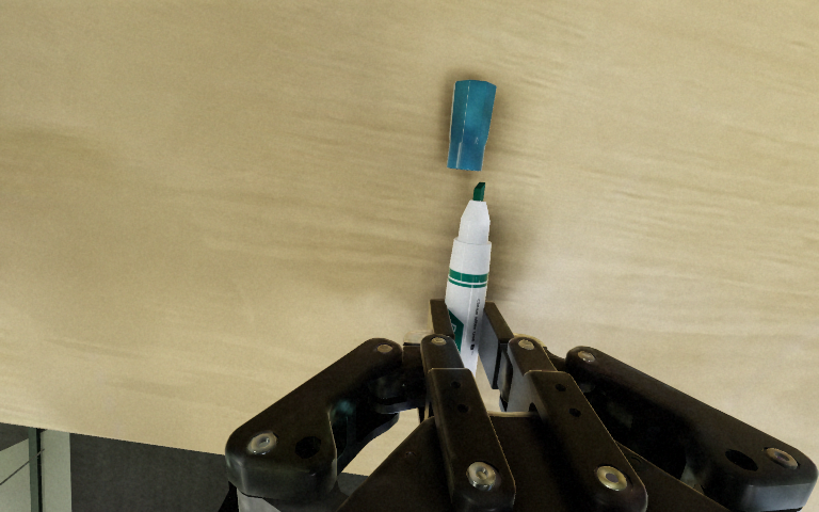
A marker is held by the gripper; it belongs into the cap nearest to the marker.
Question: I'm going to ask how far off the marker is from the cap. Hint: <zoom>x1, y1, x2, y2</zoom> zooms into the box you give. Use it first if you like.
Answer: <zoom>420, 120, 550, 250</zoom>
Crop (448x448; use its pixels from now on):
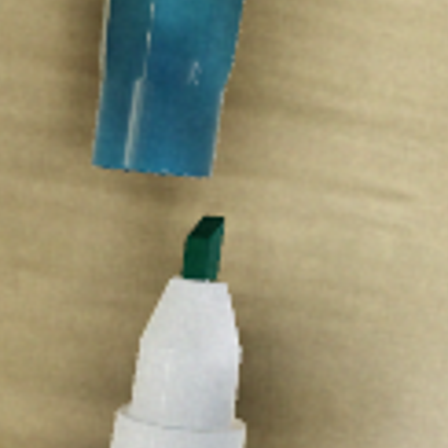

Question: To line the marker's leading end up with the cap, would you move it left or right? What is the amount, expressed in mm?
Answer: Left, 7.7 mm
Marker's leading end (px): [210, 215]
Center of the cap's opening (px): [150, 173]
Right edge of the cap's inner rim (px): [205, 178]
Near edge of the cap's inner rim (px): [149, 172]
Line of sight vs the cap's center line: 89°
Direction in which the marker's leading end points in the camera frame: [0.09, -0.97, -0.25]
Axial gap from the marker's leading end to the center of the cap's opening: 4.3 mm
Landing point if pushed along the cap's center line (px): [215, 179]
